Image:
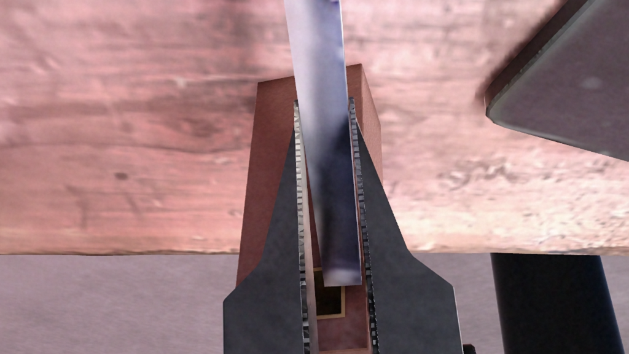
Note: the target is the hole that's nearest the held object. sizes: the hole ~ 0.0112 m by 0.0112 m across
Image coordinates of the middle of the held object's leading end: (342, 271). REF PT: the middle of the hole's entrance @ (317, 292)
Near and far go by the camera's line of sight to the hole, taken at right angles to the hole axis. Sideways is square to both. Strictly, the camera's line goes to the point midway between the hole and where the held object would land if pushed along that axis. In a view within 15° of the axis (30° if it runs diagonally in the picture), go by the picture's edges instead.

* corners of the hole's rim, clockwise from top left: (295, 273), (341, 268), (341, 313), (292, 317)
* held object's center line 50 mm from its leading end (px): (321, 78)
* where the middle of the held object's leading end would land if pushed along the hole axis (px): (351, 286)
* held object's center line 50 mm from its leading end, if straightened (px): (267, 127)
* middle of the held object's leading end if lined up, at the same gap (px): (307, 277)
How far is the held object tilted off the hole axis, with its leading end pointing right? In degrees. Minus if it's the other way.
-14
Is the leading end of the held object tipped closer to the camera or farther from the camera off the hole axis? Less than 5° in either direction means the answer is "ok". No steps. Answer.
closer
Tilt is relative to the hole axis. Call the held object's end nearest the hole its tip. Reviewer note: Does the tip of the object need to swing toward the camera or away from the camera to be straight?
The tip needs to swing 6° away from the camera.
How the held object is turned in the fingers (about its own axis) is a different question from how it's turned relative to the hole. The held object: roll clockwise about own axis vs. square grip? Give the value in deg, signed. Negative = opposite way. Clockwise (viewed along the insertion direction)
2
